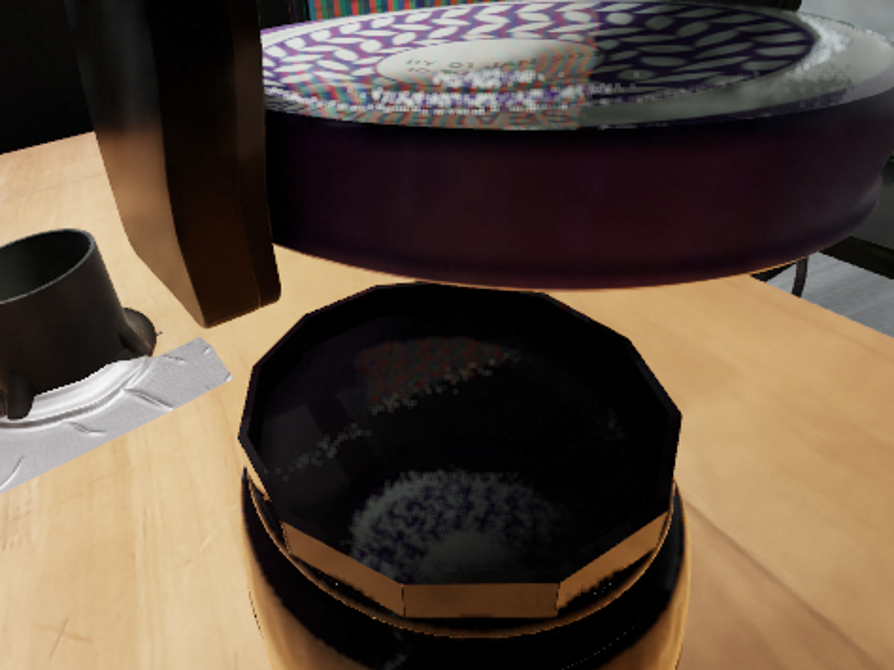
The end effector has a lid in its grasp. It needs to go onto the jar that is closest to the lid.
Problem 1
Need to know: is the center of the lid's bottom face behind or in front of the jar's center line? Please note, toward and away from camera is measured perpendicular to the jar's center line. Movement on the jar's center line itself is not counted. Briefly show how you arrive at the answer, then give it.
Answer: Lower end at (475, 136), jar at (437, 387)
Gap along the axis ≈ 36.3 mm
Pushed straight on, it lands at (471, 375)
Its miss has a component of 13.2 px away from the viewer
Scale that way ≈ 4.62 px/mm
Offset = 13.2 / 4.62 = 2.9 mm
=> behind

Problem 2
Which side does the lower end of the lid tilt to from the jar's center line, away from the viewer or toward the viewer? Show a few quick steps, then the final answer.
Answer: Lower end at (475, 136)
10 mm back along its center line: (486, 42)
If it were straight, that would be at (476, 43)
The difference has a component of 0.5 px away from the viewer
At about 1.88 px/mm, that's 0.5 / 1.88 = 0.3 mm
Its top leans asin(0.3 / 10) = 2° that way, so its lower end points toward the viewer
=> toward

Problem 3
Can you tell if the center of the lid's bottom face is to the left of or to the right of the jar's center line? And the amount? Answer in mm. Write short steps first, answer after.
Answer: Lower end at (475, 136), jar at (437, 387)
Gap along the axis ≈ 36.3 mm
Pushed straight on, it lands at (471, 375)
Its miss has a component of 33.9 px to the right
Scale that way ≈ 7.04 px/mm
Offset = 33.9 / 7.04 = 4.8 mm
=> right, 4.8 mm

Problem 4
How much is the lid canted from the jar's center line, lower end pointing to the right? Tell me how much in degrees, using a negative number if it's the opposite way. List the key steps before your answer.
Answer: Lower end at (475, 136)
10 mm back along its center line: (486, 42)
If it were straight, that would be at (476, 43)
The difference has a component of 10.1 px to the right
At about 10.13 px/mm, that's 10.1 / 10.13 = 1.0 mm
Its top leans asin(1.0 / 10) = 6° that way, so its lower end points to the left
=> -6

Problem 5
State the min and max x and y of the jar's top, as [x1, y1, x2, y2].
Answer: [241, 278, 679, 585]

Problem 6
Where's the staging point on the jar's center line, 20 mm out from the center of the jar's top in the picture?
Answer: (434, 271)

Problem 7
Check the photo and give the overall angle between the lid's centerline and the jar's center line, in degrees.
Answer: 6°
